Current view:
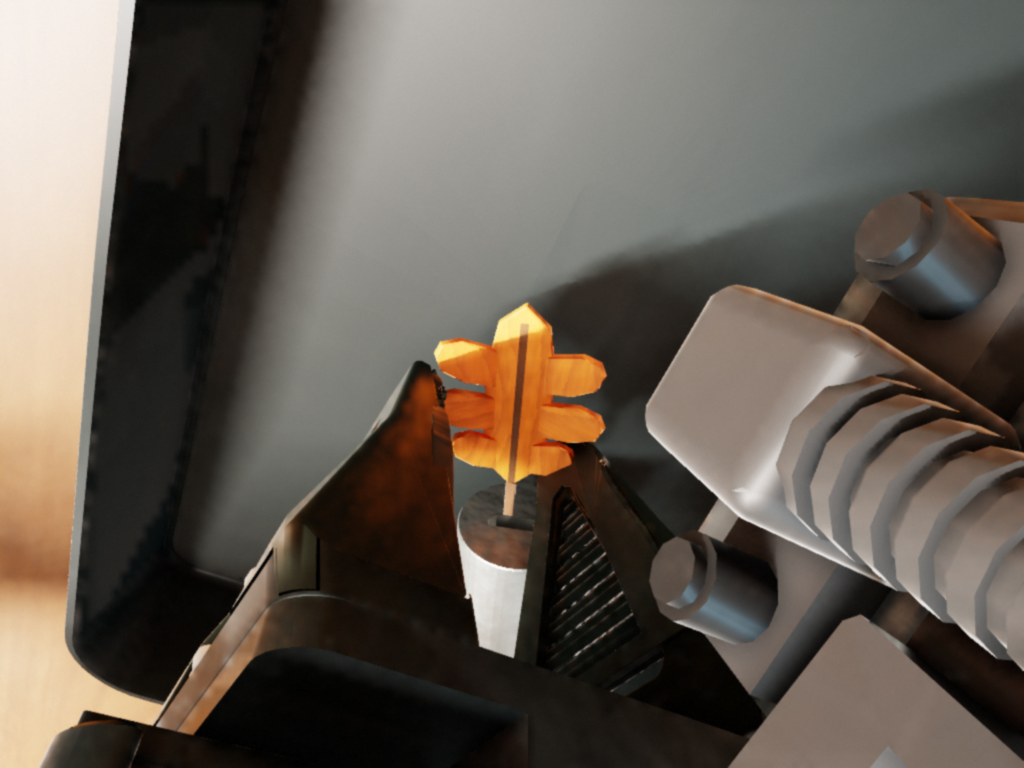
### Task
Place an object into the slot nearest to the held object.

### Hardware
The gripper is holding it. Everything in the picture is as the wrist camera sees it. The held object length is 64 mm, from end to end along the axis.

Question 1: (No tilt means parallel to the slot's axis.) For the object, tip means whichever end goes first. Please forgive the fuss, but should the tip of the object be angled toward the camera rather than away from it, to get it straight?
Yes
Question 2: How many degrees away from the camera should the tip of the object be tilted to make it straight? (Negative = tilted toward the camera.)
-9°
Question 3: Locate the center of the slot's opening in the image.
[517, 523]
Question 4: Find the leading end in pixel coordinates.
[508, 512]
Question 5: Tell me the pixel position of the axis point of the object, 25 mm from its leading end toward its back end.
[514, 446]
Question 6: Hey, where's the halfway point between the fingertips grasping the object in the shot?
[497, 423]
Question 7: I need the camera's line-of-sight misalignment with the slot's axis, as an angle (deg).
44
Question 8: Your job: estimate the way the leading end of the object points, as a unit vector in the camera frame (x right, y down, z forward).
[-0.06, 0.72, 0.69]
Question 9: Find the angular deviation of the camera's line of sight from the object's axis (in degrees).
36
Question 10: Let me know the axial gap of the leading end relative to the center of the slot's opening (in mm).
2.9
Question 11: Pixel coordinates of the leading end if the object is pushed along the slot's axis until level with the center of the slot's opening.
[507, 521]
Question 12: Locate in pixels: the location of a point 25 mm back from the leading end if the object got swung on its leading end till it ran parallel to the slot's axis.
[517, 434]
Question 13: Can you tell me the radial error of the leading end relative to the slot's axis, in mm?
2.4
